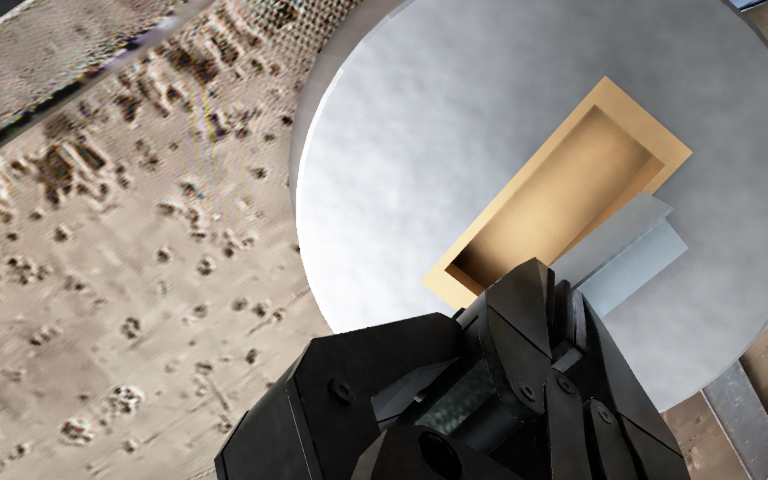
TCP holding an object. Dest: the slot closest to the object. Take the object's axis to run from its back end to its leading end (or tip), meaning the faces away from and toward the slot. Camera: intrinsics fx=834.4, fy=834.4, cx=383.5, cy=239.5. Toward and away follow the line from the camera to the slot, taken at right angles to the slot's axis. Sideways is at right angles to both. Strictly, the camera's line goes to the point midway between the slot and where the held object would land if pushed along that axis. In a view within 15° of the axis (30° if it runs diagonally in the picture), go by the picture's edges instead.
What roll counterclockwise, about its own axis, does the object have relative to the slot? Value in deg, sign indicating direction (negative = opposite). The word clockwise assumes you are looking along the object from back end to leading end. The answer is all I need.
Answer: -10
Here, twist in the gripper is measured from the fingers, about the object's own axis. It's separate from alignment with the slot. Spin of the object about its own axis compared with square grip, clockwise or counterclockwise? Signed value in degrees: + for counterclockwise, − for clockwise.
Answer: -10
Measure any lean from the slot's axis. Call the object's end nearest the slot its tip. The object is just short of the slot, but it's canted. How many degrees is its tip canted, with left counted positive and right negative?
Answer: +7°
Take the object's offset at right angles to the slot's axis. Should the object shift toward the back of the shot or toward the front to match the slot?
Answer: Toward the front
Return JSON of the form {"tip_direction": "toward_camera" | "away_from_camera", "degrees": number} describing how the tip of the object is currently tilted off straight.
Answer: {"tip_direction": "away_from_camera", "degrees": 2}
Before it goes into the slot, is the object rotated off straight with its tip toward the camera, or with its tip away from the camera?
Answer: It's rotated with its tip away from the camera.
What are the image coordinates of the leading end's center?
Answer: (580, 287)
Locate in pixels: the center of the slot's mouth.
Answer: (551, 219)
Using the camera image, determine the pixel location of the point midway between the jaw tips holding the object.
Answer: (513, 319)
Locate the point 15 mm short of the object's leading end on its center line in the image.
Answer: (600, 308)
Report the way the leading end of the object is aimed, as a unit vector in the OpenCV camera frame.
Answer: [-0.05, -0.24, 0.97]
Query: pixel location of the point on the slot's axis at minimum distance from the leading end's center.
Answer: (562, 240)
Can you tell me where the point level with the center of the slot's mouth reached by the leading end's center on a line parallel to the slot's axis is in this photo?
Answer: (568, 262)
